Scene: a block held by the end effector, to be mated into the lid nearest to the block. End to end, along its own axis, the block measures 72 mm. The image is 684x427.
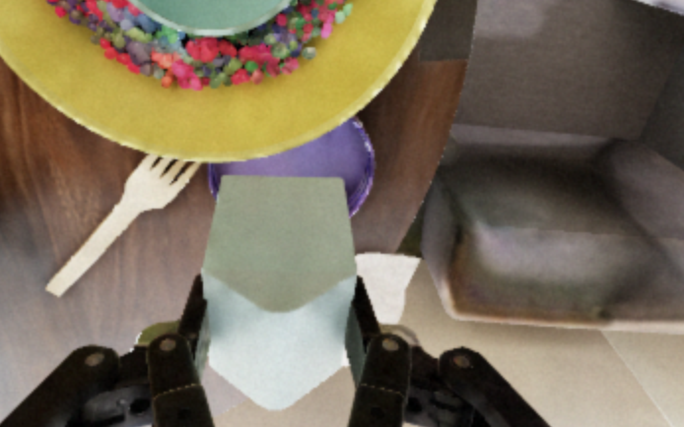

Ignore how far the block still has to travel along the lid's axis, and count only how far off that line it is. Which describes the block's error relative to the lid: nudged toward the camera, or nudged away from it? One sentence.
It's nudged toward the camera.
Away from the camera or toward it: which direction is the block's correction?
Away from the camera.
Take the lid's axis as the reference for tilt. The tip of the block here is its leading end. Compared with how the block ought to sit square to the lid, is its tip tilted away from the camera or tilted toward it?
Toward it
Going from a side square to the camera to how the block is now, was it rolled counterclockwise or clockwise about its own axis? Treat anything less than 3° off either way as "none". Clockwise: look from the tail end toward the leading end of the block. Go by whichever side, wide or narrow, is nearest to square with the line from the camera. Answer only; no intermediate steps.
none
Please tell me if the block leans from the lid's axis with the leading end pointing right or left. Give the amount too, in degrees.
Right, 1°
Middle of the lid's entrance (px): [291, 173]
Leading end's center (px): [281, 222]
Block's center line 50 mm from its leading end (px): [279, 312]
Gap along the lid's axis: 57.9 mm
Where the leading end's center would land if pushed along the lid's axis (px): [280, 160]
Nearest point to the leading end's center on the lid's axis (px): [294, 237]
